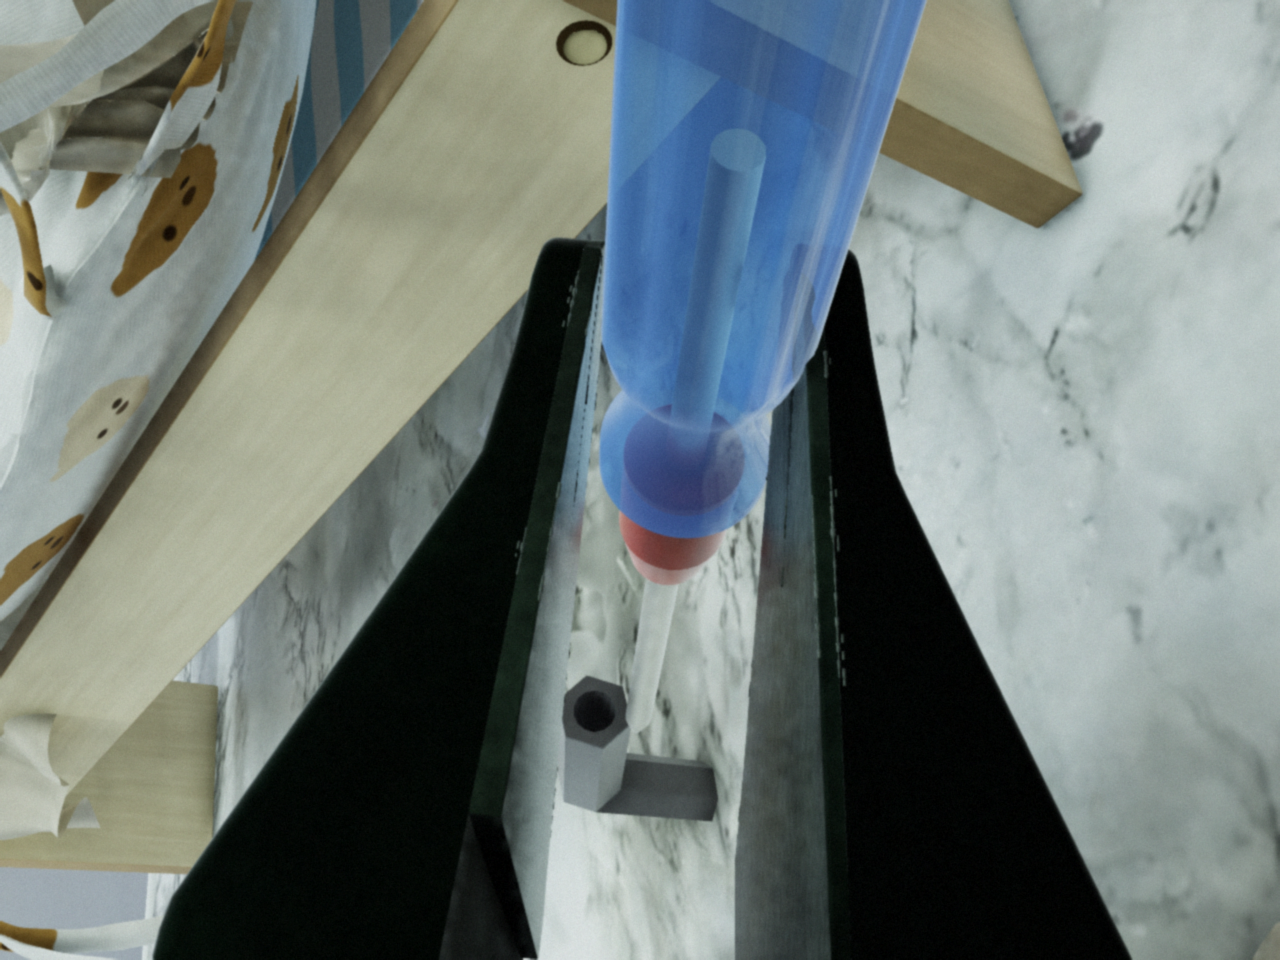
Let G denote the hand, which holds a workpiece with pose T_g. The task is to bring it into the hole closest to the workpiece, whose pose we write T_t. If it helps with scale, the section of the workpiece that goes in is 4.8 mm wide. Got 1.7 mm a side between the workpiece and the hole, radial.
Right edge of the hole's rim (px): (615, 713)
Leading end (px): (636, 729)
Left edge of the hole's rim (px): (573, 708)
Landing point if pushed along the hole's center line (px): (635, 733)
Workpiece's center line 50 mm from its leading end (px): (652, 636)
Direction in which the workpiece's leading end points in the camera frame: [-0.05, 0.46, 0.89]
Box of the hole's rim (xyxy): [573, 690, 615, 731]
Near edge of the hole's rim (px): (591, 731)
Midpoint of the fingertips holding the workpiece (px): (704, 334)

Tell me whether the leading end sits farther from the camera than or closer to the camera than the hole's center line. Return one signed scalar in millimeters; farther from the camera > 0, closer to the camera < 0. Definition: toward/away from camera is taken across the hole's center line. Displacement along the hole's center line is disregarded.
-3
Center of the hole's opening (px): (594, 711)
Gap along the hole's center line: 2 mm

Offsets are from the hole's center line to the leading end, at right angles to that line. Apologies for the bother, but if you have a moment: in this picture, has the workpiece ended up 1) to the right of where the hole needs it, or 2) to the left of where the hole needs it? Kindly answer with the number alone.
1

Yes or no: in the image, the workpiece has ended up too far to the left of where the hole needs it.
No
